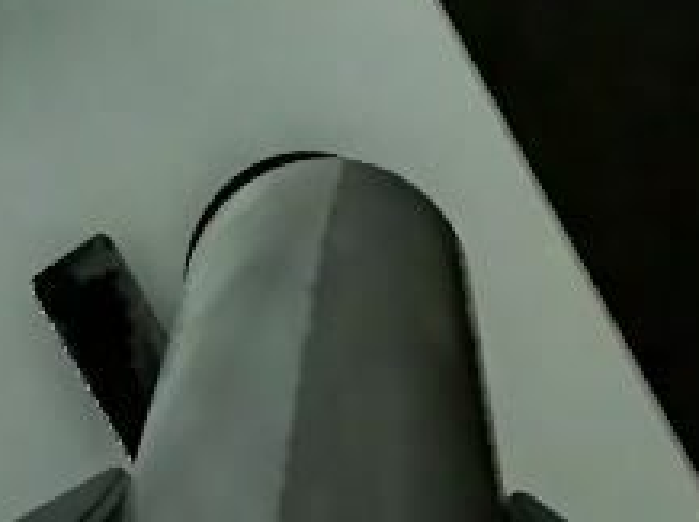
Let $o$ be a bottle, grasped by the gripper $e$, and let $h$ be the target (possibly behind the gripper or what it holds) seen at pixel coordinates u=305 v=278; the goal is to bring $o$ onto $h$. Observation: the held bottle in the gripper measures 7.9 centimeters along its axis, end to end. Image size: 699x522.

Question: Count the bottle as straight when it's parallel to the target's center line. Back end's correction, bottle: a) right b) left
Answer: a
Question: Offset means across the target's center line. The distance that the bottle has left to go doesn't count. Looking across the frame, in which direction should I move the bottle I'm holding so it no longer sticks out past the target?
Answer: To the right.
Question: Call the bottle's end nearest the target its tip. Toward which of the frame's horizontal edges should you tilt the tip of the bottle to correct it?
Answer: Toward the bottom edge
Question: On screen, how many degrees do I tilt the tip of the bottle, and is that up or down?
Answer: 18°, down
